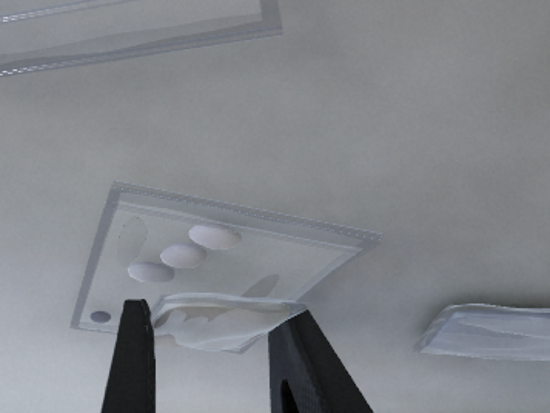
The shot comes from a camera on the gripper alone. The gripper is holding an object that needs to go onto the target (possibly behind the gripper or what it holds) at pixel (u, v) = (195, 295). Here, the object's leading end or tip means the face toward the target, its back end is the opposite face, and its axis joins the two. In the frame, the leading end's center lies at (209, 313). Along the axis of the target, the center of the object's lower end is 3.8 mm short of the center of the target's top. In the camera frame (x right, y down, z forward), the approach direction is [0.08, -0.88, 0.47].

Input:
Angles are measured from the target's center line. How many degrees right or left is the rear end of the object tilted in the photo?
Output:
4° right.
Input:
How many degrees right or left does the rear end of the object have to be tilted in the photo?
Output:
4° left.
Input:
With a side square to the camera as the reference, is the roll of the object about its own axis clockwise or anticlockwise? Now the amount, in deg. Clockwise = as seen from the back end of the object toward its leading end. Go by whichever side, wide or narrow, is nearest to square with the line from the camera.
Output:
clockwise, 14°
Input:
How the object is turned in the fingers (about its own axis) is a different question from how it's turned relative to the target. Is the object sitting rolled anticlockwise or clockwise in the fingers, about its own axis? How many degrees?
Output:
clockwise, 5°
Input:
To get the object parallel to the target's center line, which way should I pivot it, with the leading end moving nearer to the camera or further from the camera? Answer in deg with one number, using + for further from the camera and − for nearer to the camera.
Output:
7
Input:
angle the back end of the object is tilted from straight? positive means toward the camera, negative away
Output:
-7°
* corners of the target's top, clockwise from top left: (109, 189), (386, 242), (245, 357), (70, 331)
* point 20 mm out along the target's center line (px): (189, 387)
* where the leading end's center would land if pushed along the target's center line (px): (210, 296)
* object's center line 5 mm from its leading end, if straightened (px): (208, 335)
